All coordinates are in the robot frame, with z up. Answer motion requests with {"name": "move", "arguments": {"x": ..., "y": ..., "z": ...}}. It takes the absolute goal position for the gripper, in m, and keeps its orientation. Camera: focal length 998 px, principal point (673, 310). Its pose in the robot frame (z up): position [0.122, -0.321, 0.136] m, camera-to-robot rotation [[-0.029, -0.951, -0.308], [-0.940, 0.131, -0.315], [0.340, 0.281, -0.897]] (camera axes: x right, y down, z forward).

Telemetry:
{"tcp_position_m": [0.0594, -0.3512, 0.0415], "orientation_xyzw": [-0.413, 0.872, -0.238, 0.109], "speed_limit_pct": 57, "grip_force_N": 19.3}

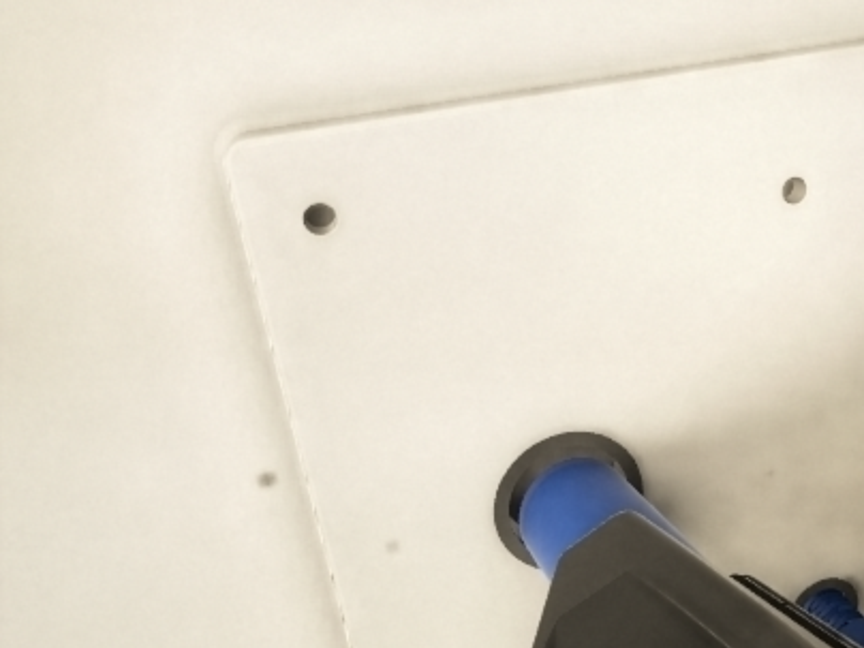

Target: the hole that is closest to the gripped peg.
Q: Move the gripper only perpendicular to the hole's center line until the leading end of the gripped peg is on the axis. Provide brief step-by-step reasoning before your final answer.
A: Now at [0.0594, -0.3512, 0.0415]
Move by [0.0002, 0.0000, 0.0000]
x: 0.0594 + 0.0002 = 0.0596
y: -0.3512 + 0.0000 = -0.3512
z: 0.0415 + 0.0000 = 0.0415
Final answer: {"name": "move", "arguments": {"x": 0.0596, "y": -0.3512, "z": 0.0415}}

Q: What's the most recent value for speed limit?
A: 57%
